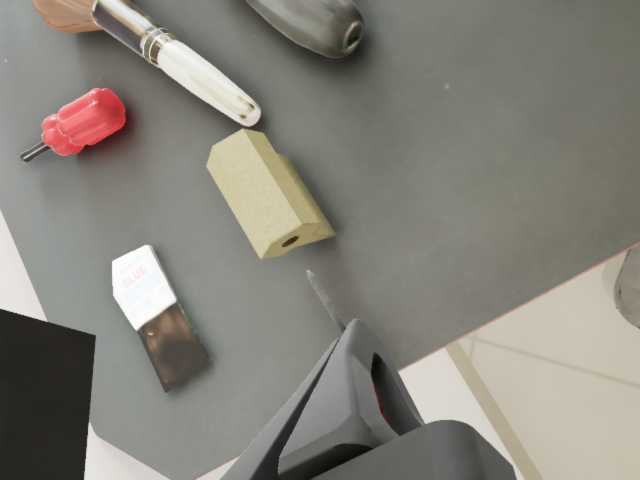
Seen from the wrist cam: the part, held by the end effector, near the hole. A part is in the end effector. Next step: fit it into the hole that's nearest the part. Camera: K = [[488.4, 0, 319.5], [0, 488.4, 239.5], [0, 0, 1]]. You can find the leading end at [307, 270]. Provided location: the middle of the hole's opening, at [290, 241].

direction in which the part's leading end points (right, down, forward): [-0.51, -0.83, 0.23]
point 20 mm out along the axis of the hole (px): [317, 286]
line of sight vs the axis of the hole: 76 degrees
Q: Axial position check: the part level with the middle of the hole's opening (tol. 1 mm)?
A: no
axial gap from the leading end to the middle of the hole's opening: 14.5 mm
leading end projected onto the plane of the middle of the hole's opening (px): [287, 236]
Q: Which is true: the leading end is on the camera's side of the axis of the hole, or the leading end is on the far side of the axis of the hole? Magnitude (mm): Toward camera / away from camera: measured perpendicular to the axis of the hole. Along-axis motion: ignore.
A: camera's side, 8.9 mm
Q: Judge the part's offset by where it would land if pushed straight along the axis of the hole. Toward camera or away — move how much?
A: 8.9 mm away from the camera.
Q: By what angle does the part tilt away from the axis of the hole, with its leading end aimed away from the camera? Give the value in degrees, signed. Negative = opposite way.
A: 0
